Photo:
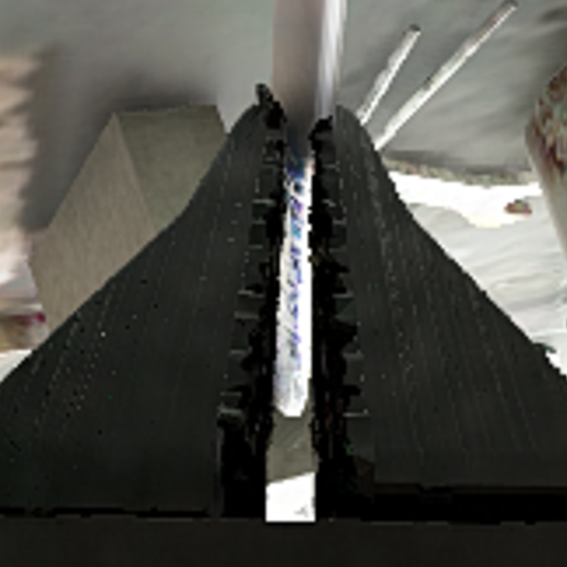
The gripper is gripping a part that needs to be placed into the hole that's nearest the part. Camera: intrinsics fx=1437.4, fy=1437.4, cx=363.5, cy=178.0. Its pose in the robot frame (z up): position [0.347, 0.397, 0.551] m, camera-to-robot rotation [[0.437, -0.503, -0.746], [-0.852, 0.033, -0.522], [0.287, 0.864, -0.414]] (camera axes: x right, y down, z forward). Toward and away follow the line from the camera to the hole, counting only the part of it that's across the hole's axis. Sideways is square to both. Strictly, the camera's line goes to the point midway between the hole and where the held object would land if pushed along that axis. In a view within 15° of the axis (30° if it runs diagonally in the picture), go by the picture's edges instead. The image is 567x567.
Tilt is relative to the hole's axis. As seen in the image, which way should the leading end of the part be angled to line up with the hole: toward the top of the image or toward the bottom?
top
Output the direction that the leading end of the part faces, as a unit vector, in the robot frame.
[-0.93, -0.37, 0.07]
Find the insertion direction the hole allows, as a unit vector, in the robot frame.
[-1.00, 0.00, 0.00]
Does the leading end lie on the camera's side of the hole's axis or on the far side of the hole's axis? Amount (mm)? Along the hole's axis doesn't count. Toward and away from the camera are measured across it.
1 mm to the camera's side
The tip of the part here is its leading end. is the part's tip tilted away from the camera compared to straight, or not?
yes
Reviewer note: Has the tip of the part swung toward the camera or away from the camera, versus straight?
The tip has swung 16° away from the camera.
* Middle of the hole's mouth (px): (275, 400)
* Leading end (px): (283, 382)
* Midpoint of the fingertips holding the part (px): (299, 133)
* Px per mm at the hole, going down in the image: 5.8
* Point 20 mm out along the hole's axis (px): (323, 351)
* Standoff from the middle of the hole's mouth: 8 mm
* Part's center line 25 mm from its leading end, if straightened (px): (348, 317)
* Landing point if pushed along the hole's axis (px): (265, 400)
